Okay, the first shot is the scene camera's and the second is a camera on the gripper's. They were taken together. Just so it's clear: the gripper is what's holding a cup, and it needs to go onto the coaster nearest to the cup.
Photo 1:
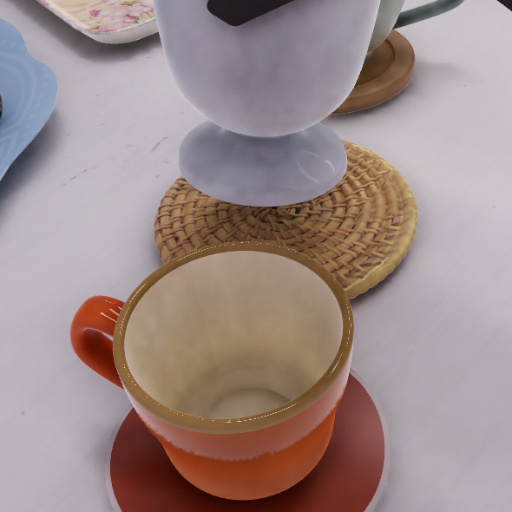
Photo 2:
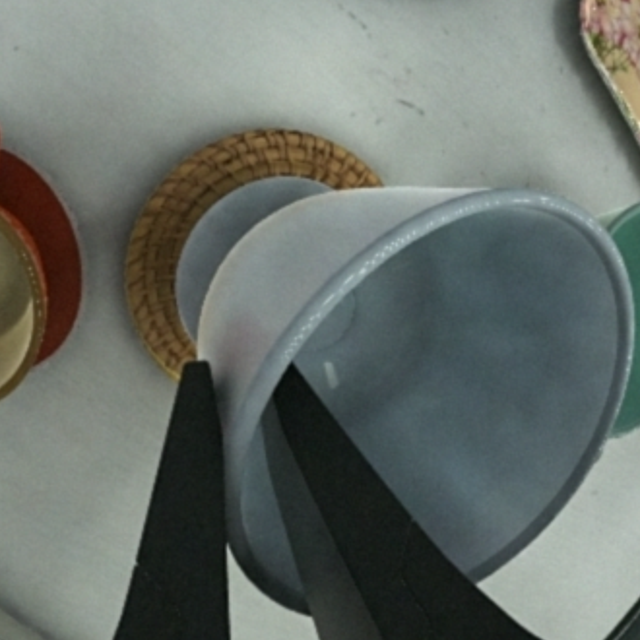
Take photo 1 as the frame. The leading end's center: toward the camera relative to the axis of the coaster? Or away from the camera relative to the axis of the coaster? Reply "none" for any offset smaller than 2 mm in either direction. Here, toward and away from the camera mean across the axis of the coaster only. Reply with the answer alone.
toward
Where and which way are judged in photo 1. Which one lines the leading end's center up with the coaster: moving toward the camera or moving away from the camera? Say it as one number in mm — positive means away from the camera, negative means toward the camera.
6
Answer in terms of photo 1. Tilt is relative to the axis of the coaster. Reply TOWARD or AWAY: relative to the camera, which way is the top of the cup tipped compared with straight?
AWAY
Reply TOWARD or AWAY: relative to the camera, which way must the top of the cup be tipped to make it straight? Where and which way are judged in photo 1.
TOWARD
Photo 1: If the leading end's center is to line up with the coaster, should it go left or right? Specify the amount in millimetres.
7 mm right
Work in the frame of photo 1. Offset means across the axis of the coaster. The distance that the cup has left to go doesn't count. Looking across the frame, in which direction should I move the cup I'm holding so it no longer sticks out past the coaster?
To the right.
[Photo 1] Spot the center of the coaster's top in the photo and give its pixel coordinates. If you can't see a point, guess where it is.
(284, 207)
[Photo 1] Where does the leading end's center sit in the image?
(262, 157)
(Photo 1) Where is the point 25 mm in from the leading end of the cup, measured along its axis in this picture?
(263, 100)
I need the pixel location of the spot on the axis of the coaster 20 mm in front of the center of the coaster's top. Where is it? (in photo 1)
(281, 169)
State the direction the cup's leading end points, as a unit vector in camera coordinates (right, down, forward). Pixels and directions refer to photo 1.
[-0.03, 0.84, 0.54]
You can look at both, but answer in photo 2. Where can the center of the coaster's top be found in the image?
(278, 279)
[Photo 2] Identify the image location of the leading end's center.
(281, 282)
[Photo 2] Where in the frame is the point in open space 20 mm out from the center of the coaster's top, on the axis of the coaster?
(293, 291)
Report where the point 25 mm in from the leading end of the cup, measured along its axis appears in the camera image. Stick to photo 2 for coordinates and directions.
(313, 309)
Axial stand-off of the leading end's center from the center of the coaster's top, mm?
31 mm
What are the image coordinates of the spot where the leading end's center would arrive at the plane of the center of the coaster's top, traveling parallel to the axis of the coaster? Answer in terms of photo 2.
(259, 264)
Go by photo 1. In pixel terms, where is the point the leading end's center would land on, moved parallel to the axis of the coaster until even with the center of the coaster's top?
(269, 218)
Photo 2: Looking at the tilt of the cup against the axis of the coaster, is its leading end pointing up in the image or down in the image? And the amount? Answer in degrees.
6° up
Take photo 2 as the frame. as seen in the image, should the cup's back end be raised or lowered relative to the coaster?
it should be raised.
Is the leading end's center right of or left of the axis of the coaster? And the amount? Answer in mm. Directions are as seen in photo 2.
7 mm left
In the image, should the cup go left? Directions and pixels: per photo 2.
No
